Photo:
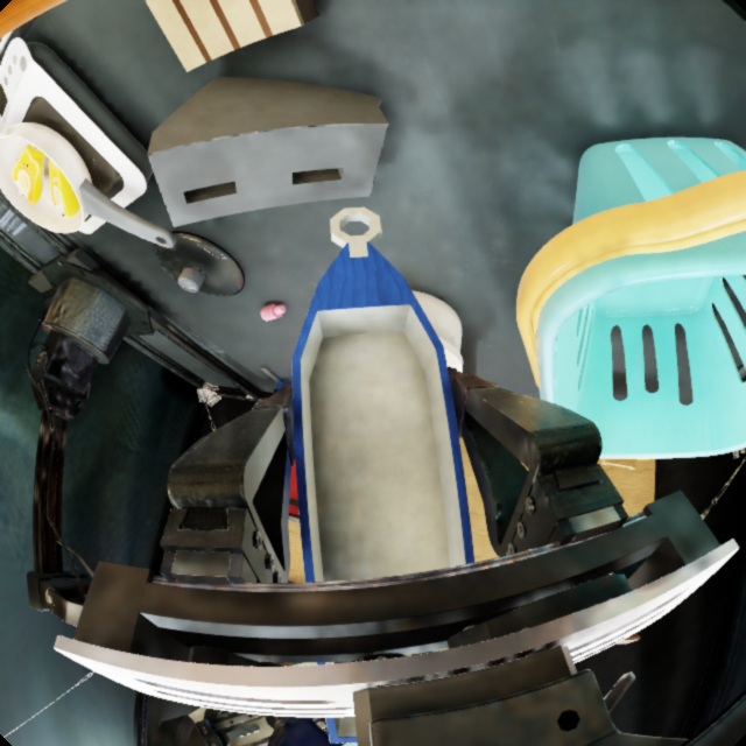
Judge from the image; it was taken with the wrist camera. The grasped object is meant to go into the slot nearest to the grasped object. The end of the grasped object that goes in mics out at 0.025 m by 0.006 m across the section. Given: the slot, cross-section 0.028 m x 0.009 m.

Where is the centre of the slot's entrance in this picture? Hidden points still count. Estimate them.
(317, 176)
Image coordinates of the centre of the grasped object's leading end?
(354, 211)
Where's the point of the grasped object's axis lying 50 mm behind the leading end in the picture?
(361, 288)
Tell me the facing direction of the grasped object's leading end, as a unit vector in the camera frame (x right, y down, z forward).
[-0.10, -0.93, 0.34]
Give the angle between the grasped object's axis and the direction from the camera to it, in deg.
44°
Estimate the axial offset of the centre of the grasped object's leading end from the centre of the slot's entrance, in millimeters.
25.3 mm
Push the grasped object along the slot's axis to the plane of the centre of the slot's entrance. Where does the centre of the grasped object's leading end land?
(342, 180)
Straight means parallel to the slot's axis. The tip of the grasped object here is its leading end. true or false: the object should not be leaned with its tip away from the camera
true
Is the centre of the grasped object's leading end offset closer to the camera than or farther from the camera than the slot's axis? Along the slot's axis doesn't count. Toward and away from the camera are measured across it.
Farther
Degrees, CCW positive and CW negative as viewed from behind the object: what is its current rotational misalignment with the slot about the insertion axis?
8°
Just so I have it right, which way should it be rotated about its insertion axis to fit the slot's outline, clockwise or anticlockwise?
Clockwise
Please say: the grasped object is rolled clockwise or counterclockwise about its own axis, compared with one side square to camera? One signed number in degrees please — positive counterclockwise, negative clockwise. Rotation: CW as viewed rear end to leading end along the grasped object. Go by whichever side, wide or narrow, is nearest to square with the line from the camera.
-3
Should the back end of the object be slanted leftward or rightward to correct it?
It should be slanted rightward.
